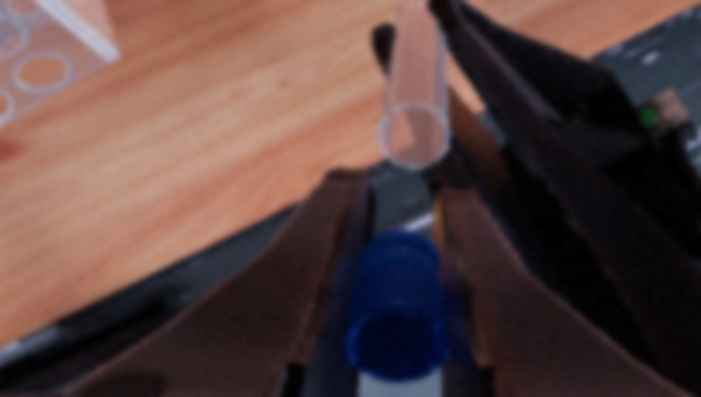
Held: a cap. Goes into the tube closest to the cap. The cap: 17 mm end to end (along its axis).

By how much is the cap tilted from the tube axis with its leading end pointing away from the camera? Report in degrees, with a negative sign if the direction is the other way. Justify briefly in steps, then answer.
If it were straight, the cap would be seen about 31° from end-on
It's seen about 41° from end-on
Its rear end leans 41 - 31 = 10° further from the camera, so its leading end points nearer to the camera
So: -10
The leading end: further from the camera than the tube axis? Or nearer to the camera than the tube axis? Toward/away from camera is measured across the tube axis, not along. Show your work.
Leading end at [400, 253], tube at [413, 135]
Gap along the axis ≈ 32.5 mm
Pushed straight in, it lands at [407, 152]
Its miss has a component of 17.4 px further from the camera
Scale that way ≈ 5.37 px/mm
Offset = 17.4 / 5.37 = 3.2 mm
So: further
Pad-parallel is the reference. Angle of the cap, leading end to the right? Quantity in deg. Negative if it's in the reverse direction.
0
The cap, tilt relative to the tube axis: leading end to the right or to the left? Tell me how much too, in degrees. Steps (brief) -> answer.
Leading end at [400, 253]
10 mm back along its center line: [398, 306]
If it were straight, that would be at [397, 295]
The difference has a component of 1.8 px to the right
At about 7.78 px/mm, that's 1.8 / 7.78 = 0.2 mm
Its rear end leans asin(0.2 / 10) = 1° that way, so its leading end points to the left
So: 1 degree left
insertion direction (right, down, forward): [0.03, -0.30, 0.95]
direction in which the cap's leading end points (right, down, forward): [0.02, -0.46, 0.89]
